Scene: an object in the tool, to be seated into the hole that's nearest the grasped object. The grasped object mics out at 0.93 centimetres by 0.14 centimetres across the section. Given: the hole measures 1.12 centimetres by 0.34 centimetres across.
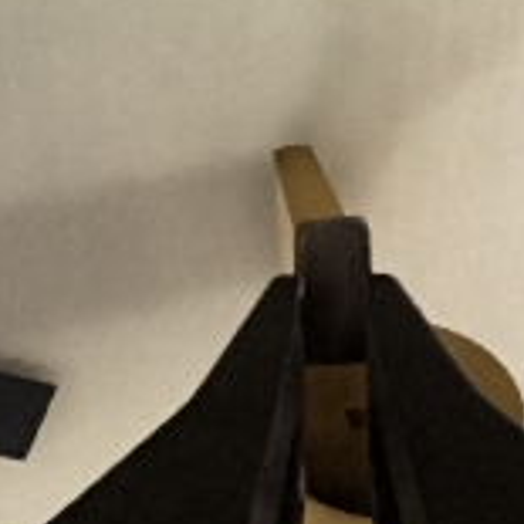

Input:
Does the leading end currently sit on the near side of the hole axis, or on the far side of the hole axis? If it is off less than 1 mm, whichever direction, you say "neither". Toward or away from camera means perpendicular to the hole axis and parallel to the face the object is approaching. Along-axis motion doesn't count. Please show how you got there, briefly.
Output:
Leading end at (335, 361), hole at (392, 411)
Gap along the axis ≈ 7.5 mm
Pushed straight in, it lands at (336, 401)
Its miss has a component of 10.3 px to the far side
Scale that way ≈ 5.98 px/mm
Offset = 10.3 / 5.98 = 1.7 mm
Answer: far side
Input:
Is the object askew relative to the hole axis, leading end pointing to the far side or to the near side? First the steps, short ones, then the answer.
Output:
If it were straight, the object would be seen about 43° from end-on
It's seen about 50° from end-on
Its back end leans 50 - 43 = 7° to the far side, so its leading end points to the near side
Answer: near side
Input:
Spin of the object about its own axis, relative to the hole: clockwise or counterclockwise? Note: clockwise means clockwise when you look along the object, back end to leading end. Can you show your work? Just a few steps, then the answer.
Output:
Across its leading end, its midline runs from (296, 362) to (373, 359)
Matched to the hole, that would run from (297, 367) to (372, 354)
So it's rolled about 12° clockwise
Answer: clockwise
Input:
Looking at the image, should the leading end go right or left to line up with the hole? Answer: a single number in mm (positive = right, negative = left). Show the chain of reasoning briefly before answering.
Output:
Leading end at (335, 361), hole at (392, 411)
Gap along the axis ≈ 7.5 mm
Pushed straight in, it lands at (336, 401)
Its miss has a component of 56.2 px left
Scale that way ≈ 8.03 px/mm
Offset = 56.2 / 8.03 = 7.0 mm
Answer: +7.0
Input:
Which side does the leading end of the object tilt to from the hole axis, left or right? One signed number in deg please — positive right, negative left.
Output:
+1
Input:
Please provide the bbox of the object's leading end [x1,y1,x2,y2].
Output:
[296, 355, 373, 366]
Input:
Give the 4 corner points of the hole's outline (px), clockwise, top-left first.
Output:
(345, 410), (431, 392), (439, 411), (351, 430)
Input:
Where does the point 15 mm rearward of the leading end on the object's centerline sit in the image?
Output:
(330, 259)
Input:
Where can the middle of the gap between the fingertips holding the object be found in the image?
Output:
(334, 314)
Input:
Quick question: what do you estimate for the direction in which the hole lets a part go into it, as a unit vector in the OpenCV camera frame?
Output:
[0.03, 0.87, 0.49]
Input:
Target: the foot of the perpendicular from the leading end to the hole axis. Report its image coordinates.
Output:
(393, 371)
